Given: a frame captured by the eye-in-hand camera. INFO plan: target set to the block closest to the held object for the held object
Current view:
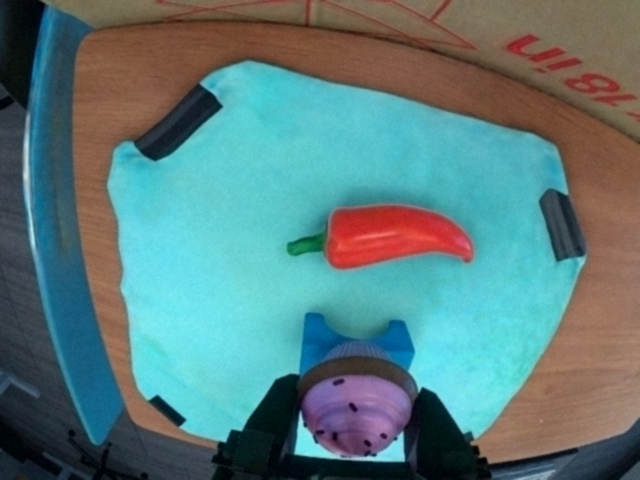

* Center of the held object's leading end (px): [357, 363]
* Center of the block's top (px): [356, 370]
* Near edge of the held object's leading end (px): [355, 338]
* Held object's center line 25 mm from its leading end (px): [356, 403]
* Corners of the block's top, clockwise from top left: [304, 344], [416, 352], [401, 391], [300, 384]
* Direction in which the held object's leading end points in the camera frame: [0.11, -0.38, 0.92]
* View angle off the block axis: 45.5°
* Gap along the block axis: 9.7 mm
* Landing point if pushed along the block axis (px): [356, 350]
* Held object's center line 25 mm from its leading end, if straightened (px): [361, 403]

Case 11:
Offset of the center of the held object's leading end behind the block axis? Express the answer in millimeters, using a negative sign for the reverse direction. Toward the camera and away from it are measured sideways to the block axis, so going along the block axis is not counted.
-14.7

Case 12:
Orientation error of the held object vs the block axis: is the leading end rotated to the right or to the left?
Right
